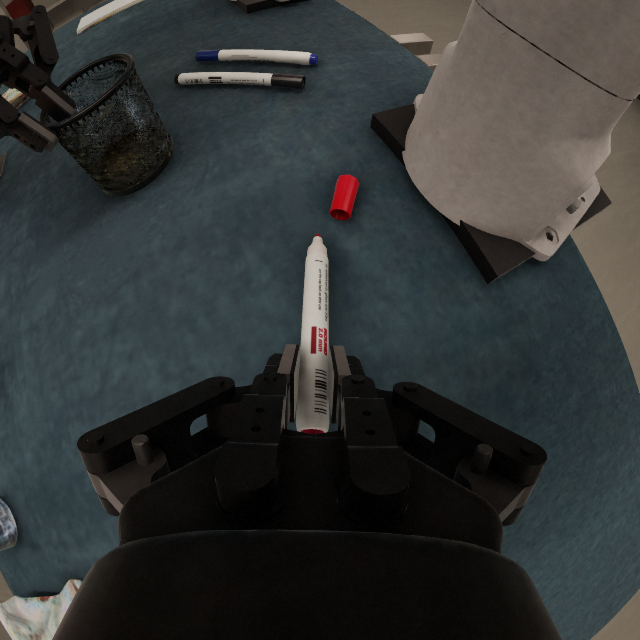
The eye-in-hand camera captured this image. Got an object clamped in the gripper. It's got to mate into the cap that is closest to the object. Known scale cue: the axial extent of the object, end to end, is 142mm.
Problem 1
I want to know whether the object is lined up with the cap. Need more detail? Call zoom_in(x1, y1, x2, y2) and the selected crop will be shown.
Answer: zoom_in(260, 180, 370, 290)
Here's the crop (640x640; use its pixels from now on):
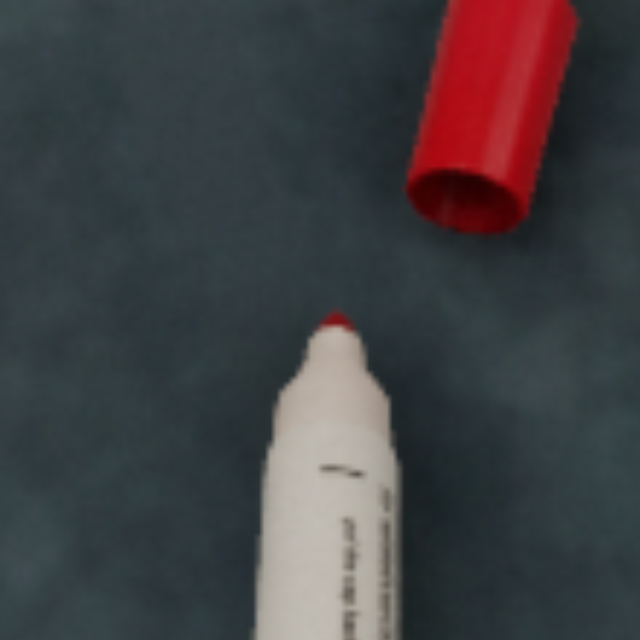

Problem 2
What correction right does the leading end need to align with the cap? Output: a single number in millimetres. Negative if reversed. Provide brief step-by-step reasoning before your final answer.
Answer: Leading end at (336, 316), cap at (465, 202)
Gap along the axis ≈ 19.0 mm
Pushed straight in, it lands at (371, 187)
Its miss has a component of 94.5 px left
Scale that way ≈ 8.14 px/mm
Offset = 94.5 / 8.14 = 11.6 mm
So: 11.6

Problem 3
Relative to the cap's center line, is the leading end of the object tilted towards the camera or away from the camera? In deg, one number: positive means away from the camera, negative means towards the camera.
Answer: 23

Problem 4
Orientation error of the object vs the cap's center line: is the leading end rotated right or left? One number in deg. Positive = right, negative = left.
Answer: -9

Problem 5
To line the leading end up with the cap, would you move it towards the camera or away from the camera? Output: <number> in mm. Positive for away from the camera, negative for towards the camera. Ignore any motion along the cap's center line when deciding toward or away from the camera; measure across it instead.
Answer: -2.0

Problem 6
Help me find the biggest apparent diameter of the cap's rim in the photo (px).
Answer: 109 px

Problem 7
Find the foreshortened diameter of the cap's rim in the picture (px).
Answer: 57 px

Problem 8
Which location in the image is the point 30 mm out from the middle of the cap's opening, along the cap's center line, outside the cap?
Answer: (412, 413)

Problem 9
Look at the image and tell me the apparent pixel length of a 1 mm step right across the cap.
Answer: 8.2

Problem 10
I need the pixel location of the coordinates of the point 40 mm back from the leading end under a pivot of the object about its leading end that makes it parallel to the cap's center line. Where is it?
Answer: (254, 622)
